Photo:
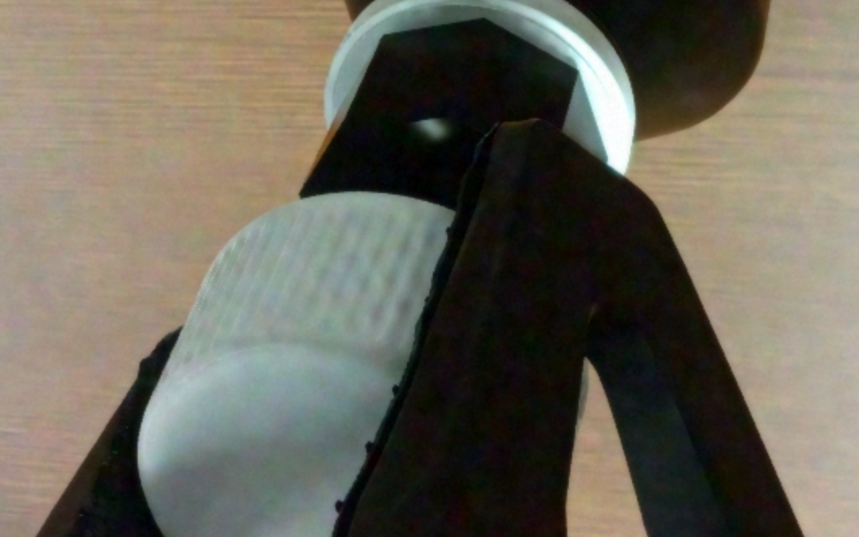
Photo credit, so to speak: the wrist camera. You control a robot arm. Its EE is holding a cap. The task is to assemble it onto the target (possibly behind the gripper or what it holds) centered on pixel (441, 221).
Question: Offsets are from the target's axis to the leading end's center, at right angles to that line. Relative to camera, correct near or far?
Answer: Far
